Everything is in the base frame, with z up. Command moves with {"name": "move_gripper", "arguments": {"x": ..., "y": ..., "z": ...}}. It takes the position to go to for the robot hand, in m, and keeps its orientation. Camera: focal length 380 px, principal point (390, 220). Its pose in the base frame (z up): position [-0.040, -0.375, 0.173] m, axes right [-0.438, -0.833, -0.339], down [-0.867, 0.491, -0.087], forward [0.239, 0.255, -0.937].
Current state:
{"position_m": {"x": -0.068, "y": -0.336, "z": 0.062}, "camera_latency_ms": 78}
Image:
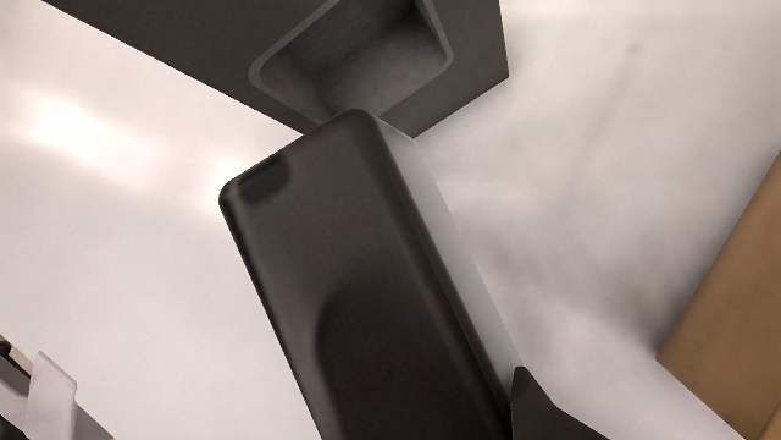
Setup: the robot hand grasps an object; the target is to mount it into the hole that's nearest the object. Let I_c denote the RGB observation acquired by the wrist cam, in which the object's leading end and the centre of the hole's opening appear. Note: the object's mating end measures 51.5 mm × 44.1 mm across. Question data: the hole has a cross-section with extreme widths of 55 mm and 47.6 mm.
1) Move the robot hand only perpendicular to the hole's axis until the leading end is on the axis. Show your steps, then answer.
Now at {"x": -0.068, "y": -0.336, "z": 0.062}
Move by {"x": 0.000, "y": -0.021, "z": -0.012}
x: -0.068 + 0.000 = -0.068
y: -0.336 - 0.021 = -0.357
z: 0.062 - 0.012 = 0.050
=> {"name": "move_gripper", "arguments": {"x": -0.068, "y": -0.357, "z": 0.050}}
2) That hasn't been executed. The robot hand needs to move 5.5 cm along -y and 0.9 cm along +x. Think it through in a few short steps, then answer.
Now at {"x": -0.068, "y": -0.336, "z": 0.062}
Move by {"x": 0.009, "y": -0.055, "z": 0.000}
x: -0.068 + 0.009 = -0.059
y: -0.336 - 0.055 = -0.391
z: 0.062 + 0.000 = 0.062
=> {"name": "move_gripper", "arguments": {"x": -0.059, "y": -0.391, "z": 0.062}}
